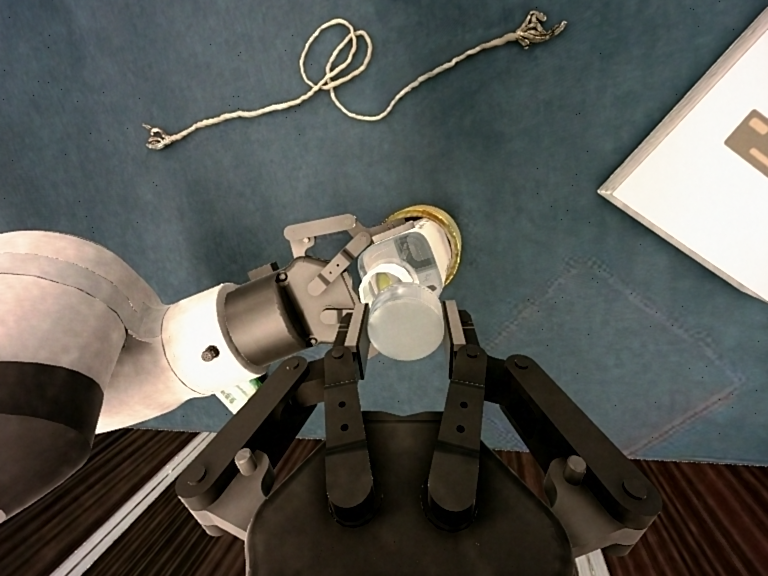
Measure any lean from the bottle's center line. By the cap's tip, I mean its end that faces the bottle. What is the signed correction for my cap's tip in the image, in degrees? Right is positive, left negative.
10.4°
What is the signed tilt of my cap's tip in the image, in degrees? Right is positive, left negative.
-10.4°
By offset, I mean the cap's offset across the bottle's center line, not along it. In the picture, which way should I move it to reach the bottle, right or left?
left
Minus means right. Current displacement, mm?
-19.5 mm
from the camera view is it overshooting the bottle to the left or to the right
to the right
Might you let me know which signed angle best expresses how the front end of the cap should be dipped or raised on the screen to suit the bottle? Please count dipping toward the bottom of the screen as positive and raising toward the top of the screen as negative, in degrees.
+9.6°
